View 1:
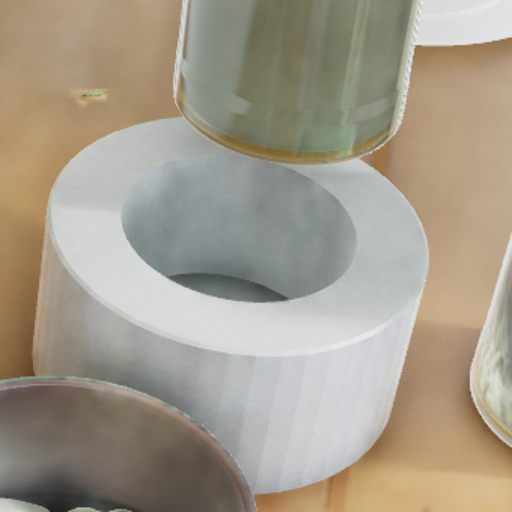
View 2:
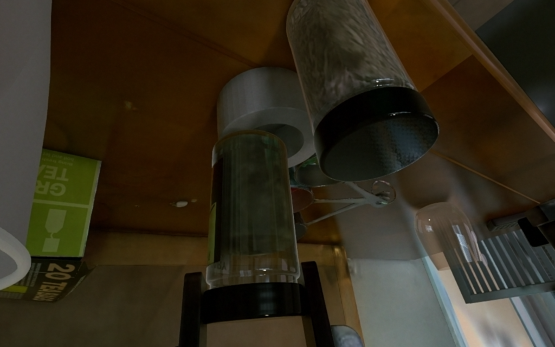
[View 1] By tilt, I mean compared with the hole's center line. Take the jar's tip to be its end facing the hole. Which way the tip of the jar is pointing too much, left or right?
It points too much to the right.
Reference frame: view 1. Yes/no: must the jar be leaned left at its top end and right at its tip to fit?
no
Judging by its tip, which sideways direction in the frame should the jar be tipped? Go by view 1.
Left
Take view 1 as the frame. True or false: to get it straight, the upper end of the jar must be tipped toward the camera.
True
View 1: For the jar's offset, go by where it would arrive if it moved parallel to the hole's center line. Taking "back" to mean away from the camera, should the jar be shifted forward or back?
forward
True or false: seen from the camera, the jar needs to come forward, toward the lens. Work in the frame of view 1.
True
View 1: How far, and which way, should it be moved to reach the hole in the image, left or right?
4.7 mm left
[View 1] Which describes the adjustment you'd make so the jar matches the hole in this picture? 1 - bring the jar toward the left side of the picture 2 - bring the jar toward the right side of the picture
1
